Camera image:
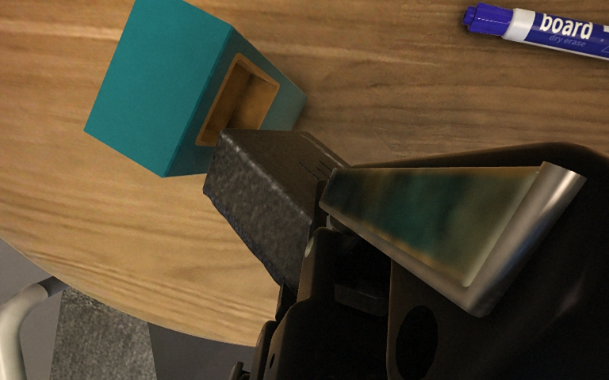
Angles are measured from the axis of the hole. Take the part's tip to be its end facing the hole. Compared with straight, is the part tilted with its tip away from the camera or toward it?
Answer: It's tilted with its tip away from the camera.

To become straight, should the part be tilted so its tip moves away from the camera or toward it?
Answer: It should be tilted so its tip moves toward the camera.

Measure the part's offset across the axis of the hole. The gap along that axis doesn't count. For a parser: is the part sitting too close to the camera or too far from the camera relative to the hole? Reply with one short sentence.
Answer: It is too close to the camera.

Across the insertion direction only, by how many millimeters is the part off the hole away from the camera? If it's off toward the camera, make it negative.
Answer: -2 mm

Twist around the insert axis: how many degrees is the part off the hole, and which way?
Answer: 17.8°, counterclockwise

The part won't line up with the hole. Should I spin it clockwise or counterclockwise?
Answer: Spin it 17.8° clockwise.

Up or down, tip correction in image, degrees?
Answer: Down 10.1°

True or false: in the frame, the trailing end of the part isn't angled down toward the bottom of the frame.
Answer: False

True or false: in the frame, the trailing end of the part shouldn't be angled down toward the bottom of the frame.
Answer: True

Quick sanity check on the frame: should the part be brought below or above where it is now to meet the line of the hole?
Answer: Above

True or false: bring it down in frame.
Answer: False
